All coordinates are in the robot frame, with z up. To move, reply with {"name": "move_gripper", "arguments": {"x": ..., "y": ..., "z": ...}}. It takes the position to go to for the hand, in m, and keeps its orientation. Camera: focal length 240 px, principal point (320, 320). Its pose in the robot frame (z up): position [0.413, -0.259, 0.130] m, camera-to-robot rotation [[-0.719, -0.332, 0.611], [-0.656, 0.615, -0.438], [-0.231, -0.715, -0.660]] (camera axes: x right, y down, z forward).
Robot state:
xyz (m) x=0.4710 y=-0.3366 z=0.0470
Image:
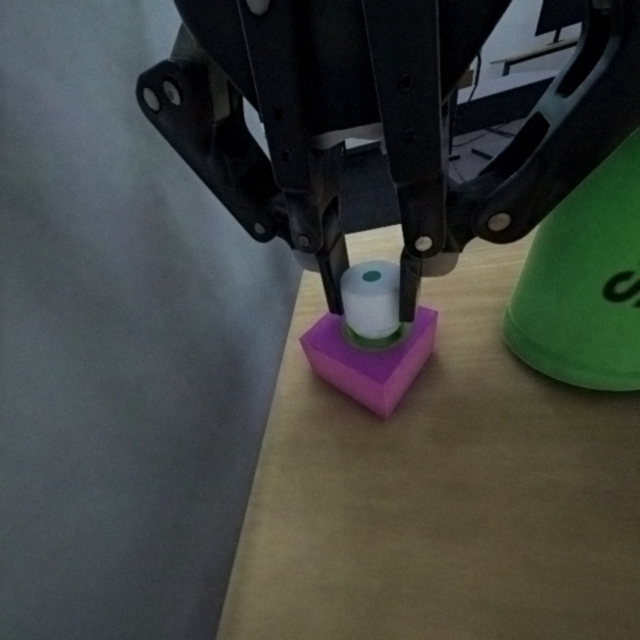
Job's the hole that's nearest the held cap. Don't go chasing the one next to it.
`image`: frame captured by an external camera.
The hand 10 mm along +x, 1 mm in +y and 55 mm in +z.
{"name": "move_gripper", "arguments": {"x": 0.4810, "y": -0.3356, "z": 0.1020}}
